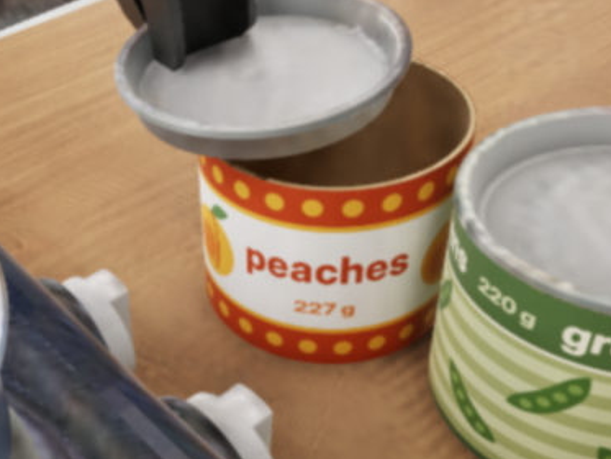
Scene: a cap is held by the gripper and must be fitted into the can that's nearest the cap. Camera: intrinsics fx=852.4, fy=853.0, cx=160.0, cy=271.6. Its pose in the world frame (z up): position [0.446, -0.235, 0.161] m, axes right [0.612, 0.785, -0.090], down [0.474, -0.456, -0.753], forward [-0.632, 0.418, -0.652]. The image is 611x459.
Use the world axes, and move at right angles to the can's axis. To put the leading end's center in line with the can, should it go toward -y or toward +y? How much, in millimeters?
+y, 13.7 mm
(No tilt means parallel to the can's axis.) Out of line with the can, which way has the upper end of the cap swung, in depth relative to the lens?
Toward the lens
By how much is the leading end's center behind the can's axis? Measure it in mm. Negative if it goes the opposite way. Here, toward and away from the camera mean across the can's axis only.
-2.9
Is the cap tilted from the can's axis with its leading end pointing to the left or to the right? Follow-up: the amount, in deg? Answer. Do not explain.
Right, 3°
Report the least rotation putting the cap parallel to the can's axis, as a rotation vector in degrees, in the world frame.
[-3, 1, 0]
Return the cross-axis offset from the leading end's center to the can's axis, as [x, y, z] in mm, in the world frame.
[9.7, 13.7, 0.0]
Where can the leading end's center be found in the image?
[262, 84]
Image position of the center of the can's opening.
[332, 111]
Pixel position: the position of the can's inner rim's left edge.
[201, 113]
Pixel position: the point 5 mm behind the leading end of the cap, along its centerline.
[260, 64]
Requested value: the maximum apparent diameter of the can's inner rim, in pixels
269 px
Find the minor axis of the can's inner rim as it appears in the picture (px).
137 px
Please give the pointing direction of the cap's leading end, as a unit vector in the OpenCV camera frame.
[0.15, 0.73, 0.66]
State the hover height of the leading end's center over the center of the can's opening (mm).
9.2 mm
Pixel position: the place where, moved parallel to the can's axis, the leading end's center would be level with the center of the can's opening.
[262, 118]
